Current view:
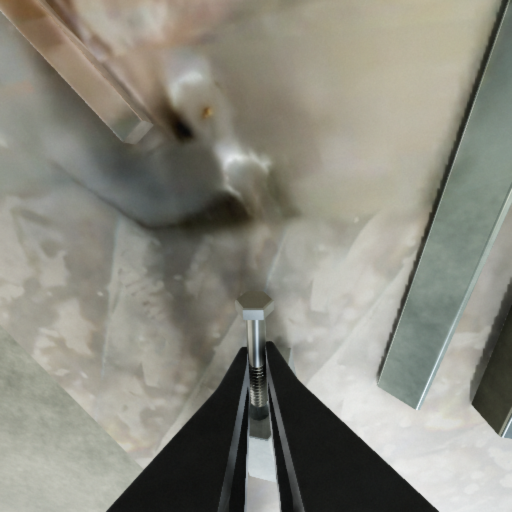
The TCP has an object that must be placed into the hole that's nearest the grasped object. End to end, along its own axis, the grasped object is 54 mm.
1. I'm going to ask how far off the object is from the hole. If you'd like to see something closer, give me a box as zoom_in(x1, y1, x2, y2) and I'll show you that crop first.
zoom_in(220, 330, 330, 440)
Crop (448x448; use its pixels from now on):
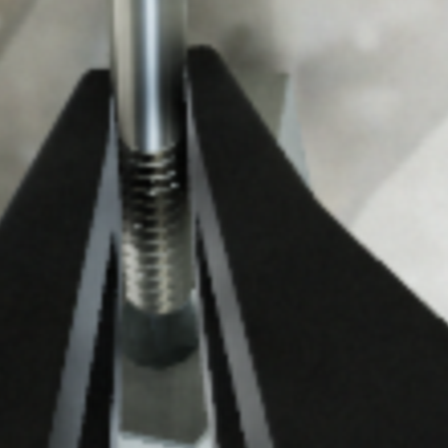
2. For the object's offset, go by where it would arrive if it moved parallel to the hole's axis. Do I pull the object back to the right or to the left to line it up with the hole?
left
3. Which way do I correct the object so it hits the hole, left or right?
left
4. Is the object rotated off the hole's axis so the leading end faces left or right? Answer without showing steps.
Left
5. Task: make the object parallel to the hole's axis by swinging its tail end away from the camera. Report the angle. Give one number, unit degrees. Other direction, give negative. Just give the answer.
4
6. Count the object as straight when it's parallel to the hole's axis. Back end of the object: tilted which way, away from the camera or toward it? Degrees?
Toward the camera, 4°
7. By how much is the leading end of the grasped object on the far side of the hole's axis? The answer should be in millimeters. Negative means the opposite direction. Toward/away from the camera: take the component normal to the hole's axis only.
2
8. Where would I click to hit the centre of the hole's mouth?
[162, 323]
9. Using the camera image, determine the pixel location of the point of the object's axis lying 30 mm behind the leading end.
[148, 78]
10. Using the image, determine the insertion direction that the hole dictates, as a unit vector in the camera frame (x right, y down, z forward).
[0.20, 0.92, 0.34]
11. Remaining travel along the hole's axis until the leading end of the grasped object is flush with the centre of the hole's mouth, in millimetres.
3 mm
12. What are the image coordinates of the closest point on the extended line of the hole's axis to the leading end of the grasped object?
[157, 304]
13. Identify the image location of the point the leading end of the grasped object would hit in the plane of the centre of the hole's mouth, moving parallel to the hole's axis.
[164, 306]
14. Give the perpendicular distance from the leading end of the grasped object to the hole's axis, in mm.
2 mm
